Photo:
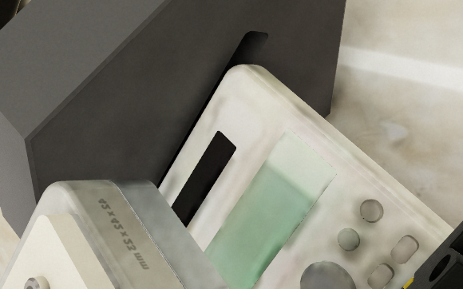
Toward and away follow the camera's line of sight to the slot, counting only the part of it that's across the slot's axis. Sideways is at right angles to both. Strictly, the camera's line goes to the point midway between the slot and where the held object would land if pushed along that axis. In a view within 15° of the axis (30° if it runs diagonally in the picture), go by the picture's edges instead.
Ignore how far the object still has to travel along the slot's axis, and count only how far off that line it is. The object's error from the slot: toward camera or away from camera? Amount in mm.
Toward camera, 3.0 mm.

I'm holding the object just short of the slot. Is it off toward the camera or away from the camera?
It's off toward the camera.

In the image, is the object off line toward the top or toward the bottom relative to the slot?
Toward the bottom

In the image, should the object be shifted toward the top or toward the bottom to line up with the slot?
Toward the top
